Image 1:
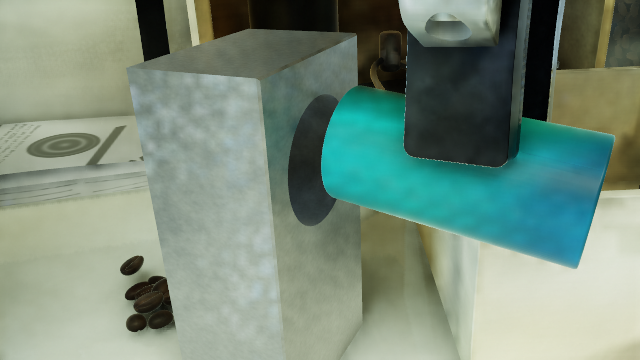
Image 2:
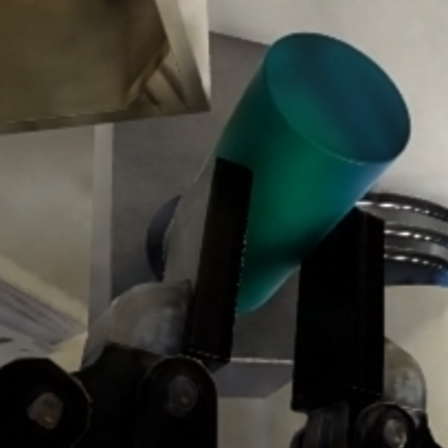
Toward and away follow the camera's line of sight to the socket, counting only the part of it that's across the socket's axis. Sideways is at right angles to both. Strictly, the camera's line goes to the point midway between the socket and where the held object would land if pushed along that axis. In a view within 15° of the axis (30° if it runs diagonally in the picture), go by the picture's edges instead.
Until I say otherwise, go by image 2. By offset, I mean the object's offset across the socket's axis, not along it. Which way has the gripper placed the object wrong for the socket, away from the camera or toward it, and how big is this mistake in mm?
Toward the camera, 5 mm.

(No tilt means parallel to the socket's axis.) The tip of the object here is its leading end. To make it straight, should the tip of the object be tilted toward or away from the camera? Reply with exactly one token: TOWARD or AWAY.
AWAY
